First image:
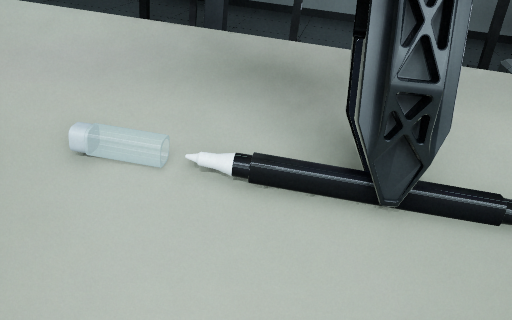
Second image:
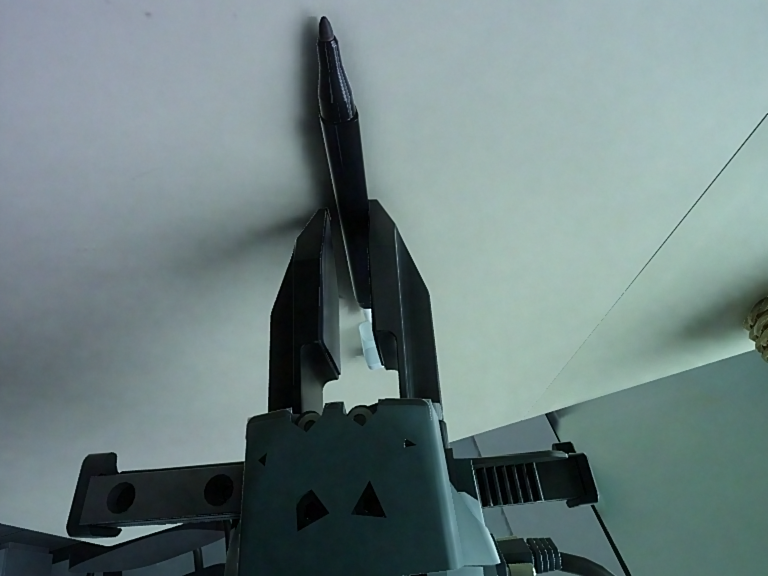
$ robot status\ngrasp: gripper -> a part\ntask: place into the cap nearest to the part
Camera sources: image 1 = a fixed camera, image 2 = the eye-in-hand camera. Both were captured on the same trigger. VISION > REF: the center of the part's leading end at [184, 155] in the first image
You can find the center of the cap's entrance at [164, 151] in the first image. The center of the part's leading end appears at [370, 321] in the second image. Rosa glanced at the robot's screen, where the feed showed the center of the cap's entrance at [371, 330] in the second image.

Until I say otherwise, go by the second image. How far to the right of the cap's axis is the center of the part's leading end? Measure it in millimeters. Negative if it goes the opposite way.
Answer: 0.2

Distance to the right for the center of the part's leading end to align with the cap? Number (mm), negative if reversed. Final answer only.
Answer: -0.2

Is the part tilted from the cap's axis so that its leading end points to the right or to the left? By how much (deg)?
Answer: Right, 1°

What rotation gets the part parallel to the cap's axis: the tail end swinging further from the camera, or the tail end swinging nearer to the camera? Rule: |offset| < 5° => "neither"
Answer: neither

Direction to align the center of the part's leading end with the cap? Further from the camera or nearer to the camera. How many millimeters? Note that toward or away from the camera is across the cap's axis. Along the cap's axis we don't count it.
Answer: Nearer, 0.4 mm
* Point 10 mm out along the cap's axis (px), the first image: [192, 155]
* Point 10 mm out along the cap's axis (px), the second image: [370, 319]
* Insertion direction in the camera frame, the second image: [0.04, 0.56, 0.83]
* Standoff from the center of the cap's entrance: 7.2 mm
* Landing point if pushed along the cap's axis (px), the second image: [371, 329]
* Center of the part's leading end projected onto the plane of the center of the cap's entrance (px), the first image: [164, 152]
